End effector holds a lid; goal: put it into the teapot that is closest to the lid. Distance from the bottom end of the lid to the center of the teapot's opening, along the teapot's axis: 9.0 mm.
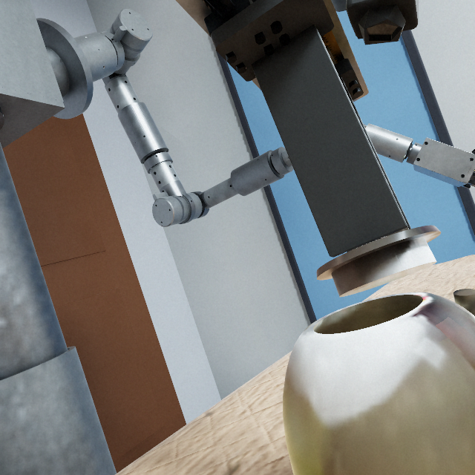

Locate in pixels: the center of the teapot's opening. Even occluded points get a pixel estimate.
(366, 313)

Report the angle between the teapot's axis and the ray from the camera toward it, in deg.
77.3°

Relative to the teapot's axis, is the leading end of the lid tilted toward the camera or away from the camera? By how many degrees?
Toward, 13.3°

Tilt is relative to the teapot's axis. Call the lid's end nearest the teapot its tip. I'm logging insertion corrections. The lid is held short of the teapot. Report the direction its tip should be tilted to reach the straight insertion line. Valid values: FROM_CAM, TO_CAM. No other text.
FROM_CAM

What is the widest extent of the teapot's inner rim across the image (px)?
114 px

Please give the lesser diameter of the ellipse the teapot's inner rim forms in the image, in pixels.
25 px

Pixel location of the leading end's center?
(386, 280)

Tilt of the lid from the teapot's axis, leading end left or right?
Right

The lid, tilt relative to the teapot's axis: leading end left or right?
Right

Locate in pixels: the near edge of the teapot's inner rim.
(368, 327)

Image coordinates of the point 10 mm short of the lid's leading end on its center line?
(375, 254)

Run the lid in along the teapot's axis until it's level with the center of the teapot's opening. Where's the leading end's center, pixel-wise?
(395, 304)

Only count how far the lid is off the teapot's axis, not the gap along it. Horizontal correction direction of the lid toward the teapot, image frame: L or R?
L

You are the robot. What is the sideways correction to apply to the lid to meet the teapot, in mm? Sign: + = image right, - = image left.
-10.6 mm

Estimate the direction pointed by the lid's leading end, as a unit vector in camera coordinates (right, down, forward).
[0.31, 0.91, -0.27]

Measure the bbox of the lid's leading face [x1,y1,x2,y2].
[339, 261, 436, 297]

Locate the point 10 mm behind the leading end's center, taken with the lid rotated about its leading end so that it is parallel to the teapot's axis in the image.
(377, 253)

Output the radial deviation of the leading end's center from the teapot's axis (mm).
10.7 mm
